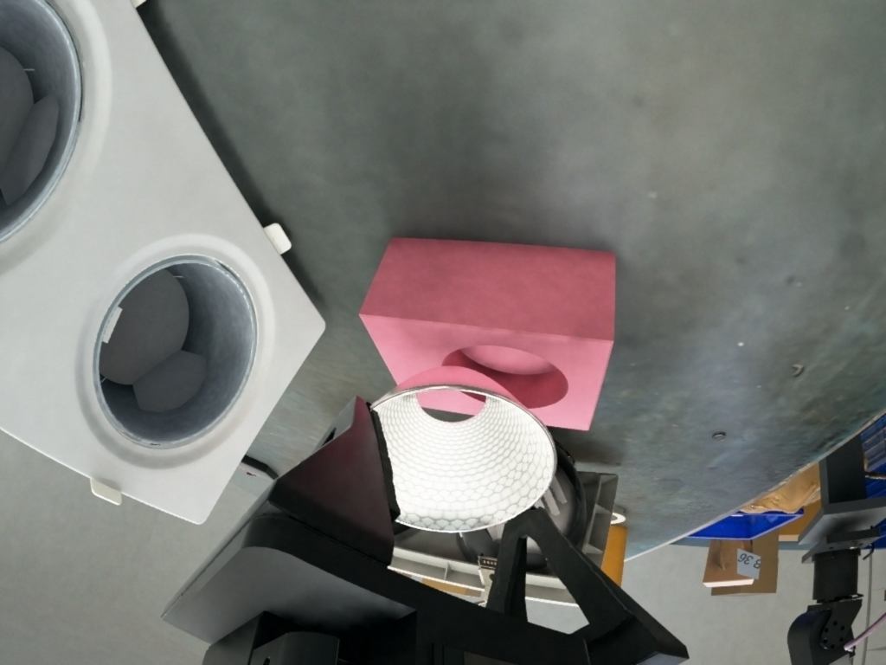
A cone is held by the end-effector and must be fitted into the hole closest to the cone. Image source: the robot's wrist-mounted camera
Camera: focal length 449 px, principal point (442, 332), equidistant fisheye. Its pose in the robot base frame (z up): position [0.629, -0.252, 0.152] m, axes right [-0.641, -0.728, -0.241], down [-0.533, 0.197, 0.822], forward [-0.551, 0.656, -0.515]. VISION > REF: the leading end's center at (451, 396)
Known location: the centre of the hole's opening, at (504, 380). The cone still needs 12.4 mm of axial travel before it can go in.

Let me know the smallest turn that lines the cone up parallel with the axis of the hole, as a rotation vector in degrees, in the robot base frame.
[-26, -14, 0]

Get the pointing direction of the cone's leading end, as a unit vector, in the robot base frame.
[-0.23, 0.43, -0.87]

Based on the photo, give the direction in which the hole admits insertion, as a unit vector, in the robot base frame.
[0.00, 0.00, -1.00]

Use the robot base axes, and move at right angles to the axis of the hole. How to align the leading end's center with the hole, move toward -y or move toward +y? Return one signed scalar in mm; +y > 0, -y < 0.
-14

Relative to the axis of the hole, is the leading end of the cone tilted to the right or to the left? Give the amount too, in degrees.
Left, 9.2°

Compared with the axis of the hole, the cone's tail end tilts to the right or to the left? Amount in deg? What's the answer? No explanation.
Right, 9.2°

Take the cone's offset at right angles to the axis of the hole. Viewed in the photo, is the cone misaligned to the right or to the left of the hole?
Left

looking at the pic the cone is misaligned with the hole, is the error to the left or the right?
to the left

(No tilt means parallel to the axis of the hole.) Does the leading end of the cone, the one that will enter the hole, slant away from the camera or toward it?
away

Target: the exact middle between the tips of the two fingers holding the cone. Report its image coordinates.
(445, 469)

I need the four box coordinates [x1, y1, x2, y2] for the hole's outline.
[441, 345, 568, 408]

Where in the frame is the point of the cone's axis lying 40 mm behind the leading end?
(448, 470)

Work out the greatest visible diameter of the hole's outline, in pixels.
129 px

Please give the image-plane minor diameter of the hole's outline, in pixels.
59 px

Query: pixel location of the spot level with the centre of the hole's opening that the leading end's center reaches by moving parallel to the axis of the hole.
(458, 370)

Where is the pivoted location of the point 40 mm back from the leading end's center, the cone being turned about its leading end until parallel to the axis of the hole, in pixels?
(426, 490)

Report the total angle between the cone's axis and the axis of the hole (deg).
29.5°
